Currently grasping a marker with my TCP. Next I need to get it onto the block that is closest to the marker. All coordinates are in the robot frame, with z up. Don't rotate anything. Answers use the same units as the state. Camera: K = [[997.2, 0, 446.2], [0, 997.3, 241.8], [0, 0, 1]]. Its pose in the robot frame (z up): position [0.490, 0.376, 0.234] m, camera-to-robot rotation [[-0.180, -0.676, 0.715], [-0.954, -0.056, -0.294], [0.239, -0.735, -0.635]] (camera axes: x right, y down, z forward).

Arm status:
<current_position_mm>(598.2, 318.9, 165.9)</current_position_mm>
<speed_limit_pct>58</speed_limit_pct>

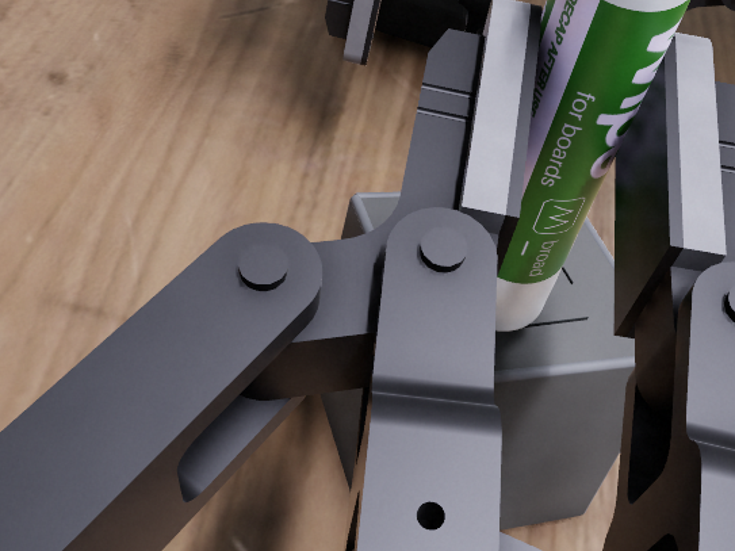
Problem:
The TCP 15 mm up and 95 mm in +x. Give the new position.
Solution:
(693.2, 318.9, 180.9)
